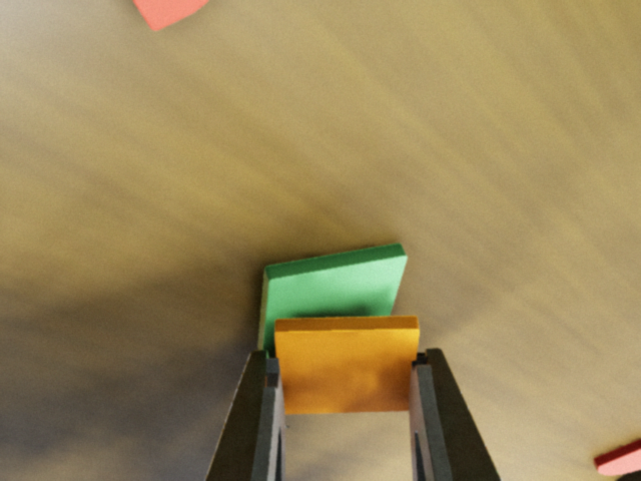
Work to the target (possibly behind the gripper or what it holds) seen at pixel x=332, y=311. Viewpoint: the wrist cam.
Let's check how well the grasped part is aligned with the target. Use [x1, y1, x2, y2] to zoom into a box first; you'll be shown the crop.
[220, 230, 470, 480]
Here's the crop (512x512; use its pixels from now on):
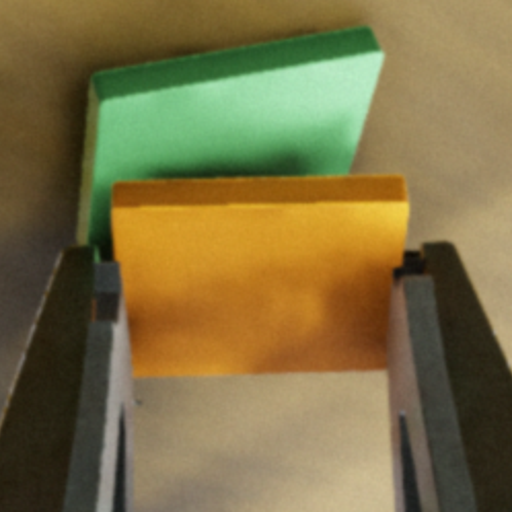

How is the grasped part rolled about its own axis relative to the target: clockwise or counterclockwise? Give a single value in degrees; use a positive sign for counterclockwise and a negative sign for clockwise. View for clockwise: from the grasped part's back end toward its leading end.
6

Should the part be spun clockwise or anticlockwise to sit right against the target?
clockwise

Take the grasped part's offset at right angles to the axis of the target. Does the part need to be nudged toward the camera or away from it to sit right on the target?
Toward it

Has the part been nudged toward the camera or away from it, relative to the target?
Away from it

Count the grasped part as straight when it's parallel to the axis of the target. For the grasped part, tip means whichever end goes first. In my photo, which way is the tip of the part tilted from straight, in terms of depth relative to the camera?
Away from the camera

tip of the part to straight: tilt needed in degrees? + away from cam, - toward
-10°

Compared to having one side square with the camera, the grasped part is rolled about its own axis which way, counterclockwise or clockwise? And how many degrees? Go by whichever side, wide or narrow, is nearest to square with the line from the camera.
clockwise, 3 degrees

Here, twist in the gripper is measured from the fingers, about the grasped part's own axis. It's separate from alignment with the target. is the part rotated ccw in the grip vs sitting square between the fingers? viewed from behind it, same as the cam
no

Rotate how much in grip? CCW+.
+2°

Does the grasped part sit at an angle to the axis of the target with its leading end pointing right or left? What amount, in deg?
right, 14 degrees

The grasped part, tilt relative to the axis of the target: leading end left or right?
right
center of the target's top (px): (229,166)
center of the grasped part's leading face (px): (256,266)
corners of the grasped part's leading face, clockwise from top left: (111,179), (405,172), (384,342), (124,348)
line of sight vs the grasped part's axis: 53 degrees
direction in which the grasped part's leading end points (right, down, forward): [-0.02, -0.70, 0.72]
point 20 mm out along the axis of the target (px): (307,366)
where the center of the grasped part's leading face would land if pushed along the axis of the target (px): (236,214)
